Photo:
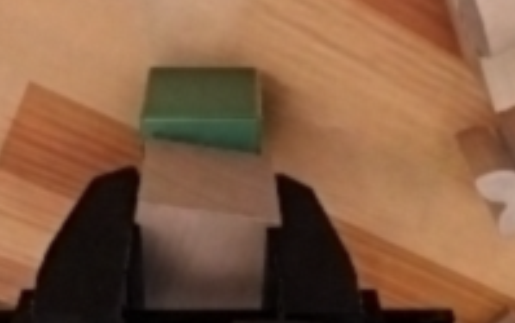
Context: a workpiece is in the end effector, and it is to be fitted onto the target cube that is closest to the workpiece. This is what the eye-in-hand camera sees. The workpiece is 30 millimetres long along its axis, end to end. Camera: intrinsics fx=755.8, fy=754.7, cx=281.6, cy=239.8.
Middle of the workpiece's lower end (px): x=201, y=197
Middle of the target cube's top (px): x=202, y=169
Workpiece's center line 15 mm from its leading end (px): x=200, y=231
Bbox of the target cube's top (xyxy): [137, 115, 262, 218]
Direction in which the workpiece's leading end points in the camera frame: [-0.08, -0.57, 0.82]
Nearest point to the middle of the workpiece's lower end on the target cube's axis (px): x=201, y=175
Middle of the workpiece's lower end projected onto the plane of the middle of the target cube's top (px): x=201, y=190
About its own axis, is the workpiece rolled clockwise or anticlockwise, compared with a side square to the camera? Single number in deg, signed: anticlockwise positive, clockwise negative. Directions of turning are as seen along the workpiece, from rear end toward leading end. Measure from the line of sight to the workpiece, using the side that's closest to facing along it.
-7.5
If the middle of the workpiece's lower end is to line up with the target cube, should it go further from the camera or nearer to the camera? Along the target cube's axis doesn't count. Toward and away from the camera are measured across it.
Nearer
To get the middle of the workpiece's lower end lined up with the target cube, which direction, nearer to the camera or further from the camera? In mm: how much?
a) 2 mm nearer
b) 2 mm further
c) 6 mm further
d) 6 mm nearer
d
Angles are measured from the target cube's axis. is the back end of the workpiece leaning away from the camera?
no
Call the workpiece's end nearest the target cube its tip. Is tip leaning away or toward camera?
away
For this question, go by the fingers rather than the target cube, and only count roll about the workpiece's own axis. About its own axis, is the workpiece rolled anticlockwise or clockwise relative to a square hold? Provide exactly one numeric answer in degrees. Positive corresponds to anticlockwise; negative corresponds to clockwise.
-8.5
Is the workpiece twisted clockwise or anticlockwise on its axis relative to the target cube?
Clockwise
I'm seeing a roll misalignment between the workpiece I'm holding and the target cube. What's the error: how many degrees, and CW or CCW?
10.1° CW
